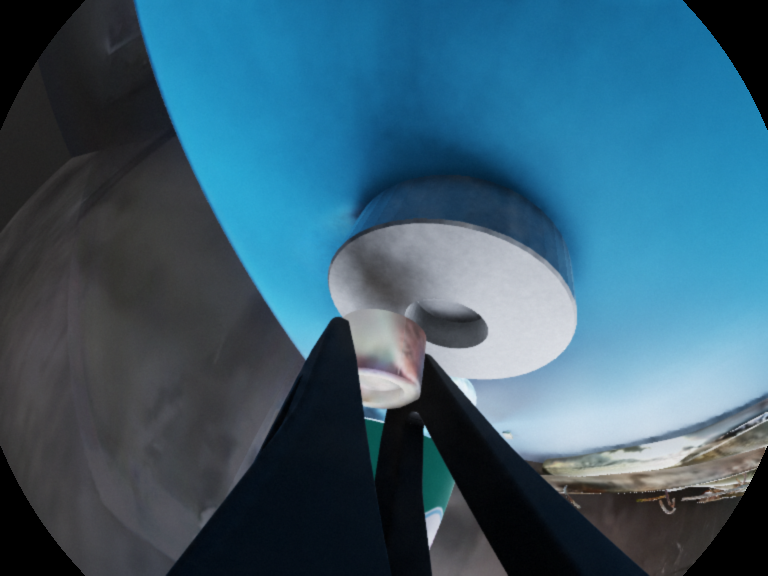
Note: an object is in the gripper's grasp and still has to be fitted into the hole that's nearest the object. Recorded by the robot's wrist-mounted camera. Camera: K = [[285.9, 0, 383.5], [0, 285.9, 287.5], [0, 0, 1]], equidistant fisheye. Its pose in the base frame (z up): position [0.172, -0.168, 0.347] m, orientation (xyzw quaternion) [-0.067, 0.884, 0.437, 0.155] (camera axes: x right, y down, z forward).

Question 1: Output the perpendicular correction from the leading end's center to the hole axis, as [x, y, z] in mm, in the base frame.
[-14.3, 1.3, 0.0]
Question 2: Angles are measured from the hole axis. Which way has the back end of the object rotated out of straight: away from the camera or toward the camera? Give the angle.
Toward the camera, 4°
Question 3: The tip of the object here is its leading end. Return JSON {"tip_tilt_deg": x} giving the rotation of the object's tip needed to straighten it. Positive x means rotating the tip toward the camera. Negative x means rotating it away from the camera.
{"tip_tilt_deg": 4}
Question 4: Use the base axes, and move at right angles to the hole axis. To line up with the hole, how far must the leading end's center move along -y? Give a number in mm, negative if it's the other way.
-1.3
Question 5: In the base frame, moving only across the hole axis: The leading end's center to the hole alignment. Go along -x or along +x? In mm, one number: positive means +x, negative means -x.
-14.3
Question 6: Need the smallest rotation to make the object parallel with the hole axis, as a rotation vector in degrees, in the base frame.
[-3, 10, 0]
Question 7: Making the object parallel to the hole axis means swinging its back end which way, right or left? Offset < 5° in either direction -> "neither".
left
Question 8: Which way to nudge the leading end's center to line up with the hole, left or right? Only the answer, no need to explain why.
right
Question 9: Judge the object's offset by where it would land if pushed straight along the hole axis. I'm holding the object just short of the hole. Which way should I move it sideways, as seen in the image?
Right.
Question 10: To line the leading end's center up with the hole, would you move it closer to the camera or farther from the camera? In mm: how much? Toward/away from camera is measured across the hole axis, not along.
0.1 mm farther
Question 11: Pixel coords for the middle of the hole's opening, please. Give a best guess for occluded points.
[445, 326]
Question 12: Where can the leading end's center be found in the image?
[382, 335]
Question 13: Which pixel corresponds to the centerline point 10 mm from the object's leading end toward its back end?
[375, 372]
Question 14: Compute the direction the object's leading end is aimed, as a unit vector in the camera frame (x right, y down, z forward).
[0.16, -0.75, 0.65]
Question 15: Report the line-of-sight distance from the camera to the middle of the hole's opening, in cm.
7.5 cm
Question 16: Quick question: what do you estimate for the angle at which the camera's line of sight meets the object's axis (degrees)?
59
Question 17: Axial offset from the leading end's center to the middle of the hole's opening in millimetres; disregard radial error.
8.3 mm
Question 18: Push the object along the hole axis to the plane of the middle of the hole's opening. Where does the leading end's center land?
[392, 309]
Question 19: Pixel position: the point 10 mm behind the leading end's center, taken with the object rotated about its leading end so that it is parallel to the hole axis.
[367, 371]
